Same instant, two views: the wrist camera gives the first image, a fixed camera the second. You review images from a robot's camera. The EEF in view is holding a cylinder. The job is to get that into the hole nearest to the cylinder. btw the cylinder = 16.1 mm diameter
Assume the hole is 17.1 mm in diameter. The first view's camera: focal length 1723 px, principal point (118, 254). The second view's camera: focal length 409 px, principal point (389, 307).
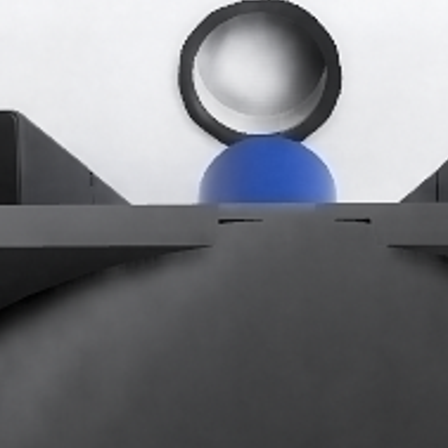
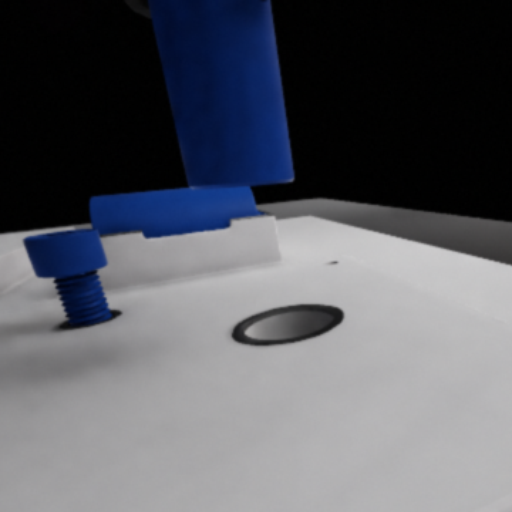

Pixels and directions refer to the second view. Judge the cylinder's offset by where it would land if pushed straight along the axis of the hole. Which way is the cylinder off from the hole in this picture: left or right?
left
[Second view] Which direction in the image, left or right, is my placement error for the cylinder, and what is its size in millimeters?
Left, 3.5 mm
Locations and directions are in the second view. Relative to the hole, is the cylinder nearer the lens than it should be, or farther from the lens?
Nearer
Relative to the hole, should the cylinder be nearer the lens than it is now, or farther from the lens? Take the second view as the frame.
Farther
